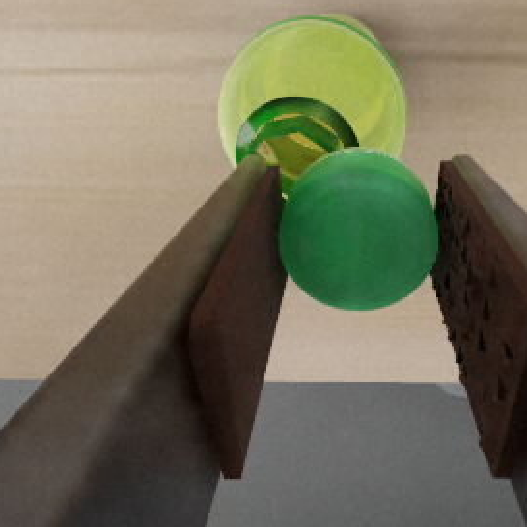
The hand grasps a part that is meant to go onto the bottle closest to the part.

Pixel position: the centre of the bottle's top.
(291, 178)

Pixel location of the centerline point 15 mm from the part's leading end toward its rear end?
(358, 248)

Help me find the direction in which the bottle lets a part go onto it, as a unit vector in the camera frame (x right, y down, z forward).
[0.00, -0.45, 0.89]

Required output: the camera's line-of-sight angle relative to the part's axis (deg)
23 degrees

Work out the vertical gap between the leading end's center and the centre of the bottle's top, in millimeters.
12.1 mm

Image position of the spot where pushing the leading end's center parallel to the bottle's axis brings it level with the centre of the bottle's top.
(358, 193)

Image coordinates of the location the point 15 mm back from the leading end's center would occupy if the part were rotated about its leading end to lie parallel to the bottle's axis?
(358, 249)

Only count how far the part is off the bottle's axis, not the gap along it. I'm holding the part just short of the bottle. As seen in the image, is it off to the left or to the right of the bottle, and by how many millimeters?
To the right, 15.7 mm

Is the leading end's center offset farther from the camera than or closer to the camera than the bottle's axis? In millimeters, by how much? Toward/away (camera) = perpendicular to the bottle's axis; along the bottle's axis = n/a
Farther, 0.5 mm

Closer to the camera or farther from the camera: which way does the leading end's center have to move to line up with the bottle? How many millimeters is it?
Closer, 0.5 mm
